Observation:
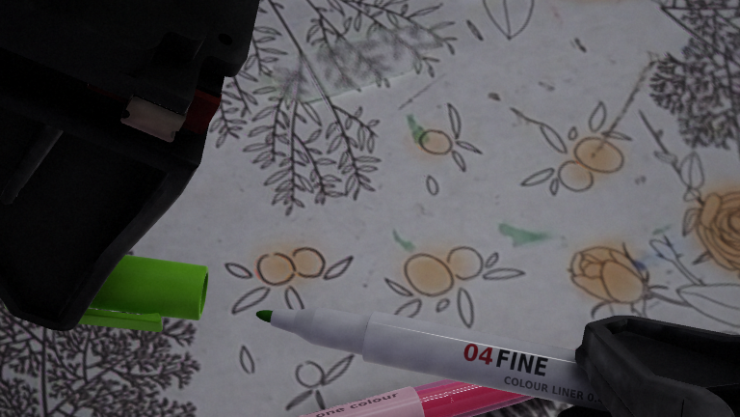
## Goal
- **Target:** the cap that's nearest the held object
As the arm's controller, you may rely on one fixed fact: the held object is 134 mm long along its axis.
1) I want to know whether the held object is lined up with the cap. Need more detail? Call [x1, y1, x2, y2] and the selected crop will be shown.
[160, 127, 450, 417]
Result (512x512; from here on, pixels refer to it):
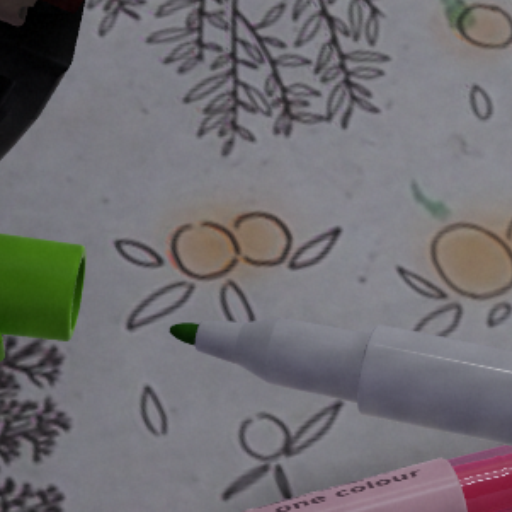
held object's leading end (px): (169, 329)
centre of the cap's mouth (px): (76, 293)
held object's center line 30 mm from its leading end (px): (425, 380)
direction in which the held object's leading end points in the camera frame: [-0.96, -0.18, 0.22]
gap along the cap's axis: 11 mm
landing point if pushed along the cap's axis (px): (69, 315)
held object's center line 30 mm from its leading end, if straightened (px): (433, 364)
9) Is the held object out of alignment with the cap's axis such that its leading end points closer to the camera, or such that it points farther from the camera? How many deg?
farther, 12°
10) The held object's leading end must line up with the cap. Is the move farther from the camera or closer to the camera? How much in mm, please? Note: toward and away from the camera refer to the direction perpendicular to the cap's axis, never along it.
Unclear from this view: somewhere between 4 mm farther and 14 mm farther. I'd look again from closer, or from another side.
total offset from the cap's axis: 6 mm
